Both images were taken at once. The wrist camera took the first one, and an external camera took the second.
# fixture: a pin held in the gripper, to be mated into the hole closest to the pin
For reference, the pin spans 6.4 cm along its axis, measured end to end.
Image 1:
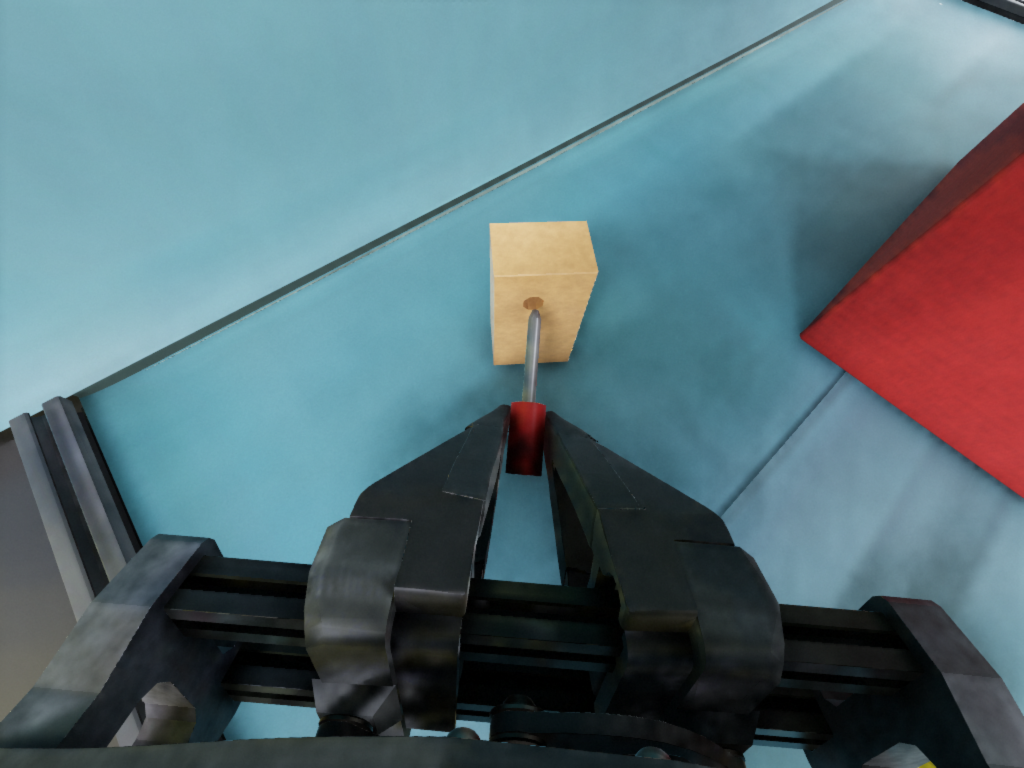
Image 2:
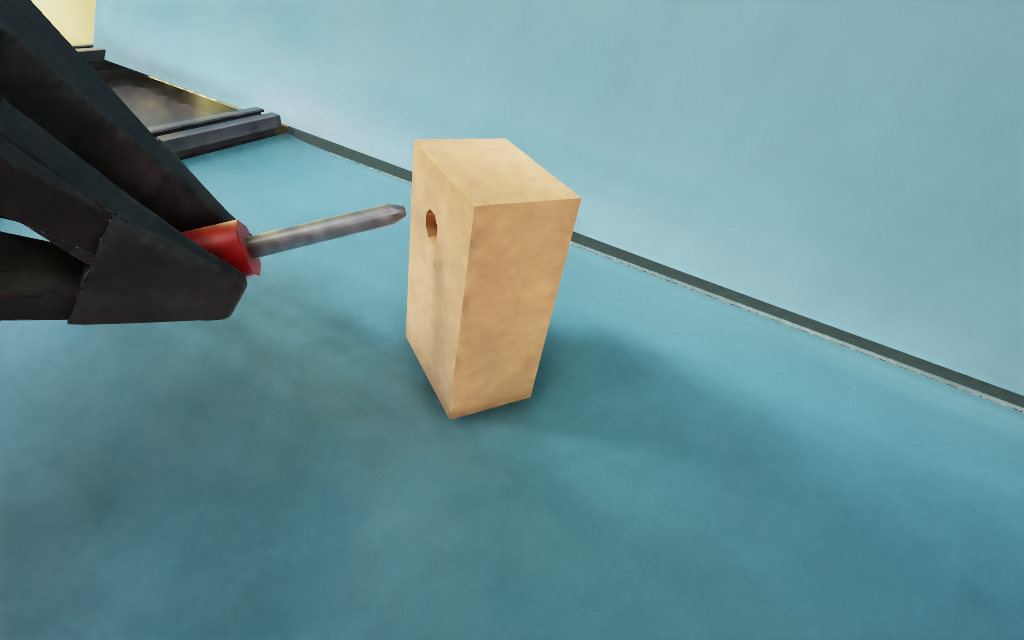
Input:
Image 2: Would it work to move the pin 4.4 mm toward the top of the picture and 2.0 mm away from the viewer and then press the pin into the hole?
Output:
No. That move goes the wrong way. Tilt the pin's back end 9 degrees toward the top of the picture and 15 degrees toward the viewer, pivoting on its leading end. Shift the pin 4.4 mm toward the bottom of the picture and 2.0 mm away from the viewer. Then slide it straight in.
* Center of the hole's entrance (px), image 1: (533, 303)
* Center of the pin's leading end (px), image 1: (535, 310)
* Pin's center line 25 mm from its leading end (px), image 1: (530, 371)
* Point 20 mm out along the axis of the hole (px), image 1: (538, 344)
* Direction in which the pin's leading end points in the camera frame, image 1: [0.08, -0.98, 0.20]
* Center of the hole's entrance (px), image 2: (431, 226)
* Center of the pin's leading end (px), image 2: (405, 210)
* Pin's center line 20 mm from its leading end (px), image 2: (325, 229)
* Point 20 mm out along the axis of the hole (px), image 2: (354, 233)
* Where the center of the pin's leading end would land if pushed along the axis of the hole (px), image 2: (432, 208)
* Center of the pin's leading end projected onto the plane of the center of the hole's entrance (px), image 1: (533, 296)
